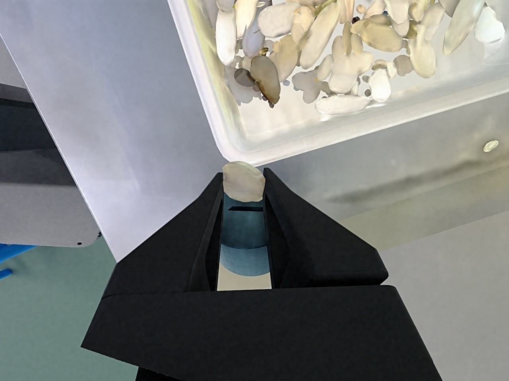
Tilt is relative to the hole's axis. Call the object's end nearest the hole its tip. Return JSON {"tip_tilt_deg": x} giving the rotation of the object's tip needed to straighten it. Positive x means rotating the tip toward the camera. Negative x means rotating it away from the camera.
{"tip_tilt_deg": 22.0}
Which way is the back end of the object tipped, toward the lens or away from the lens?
Toward the lens
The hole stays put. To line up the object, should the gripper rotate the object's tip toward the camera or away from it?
Rotate the tip 22.0° toward the camera.
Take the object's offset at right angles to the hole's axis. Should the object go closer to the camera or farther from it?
Closer
